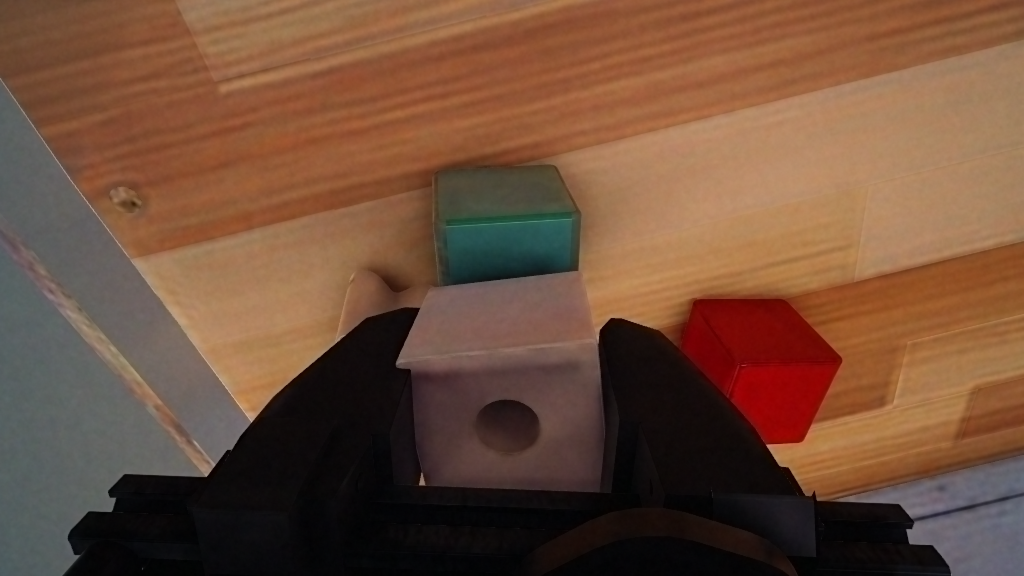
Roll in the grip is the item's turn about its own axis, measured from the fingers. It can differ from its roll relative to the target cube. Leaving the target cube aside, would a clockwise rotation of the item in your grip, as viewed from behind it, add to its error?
No

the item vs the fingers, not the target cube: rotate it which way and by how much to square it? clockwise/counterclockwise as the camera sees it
clockwise, 9°

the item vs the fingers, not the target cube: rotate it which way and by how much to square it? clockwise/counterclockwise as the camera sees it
clockwise, 9°

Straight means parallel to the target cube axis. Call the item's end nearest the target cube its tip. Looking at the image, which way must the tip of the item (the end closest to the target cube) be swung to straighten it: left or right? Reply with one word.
left

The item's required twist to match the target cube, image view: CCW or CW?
CW

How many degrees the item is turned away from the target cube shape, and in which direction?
7° counterclockwise

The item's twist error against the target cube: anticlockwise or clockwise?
The twist error is anticlockwise.

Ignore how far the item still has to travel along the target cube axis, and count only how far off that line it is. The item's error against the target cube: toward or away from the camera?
Away

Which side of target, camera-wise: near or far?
Far.

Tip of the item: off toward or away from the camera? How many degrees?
Away, 11°

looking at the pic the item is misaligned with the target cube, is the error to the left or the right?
to the left

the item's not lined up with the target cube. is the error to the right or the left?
to the left
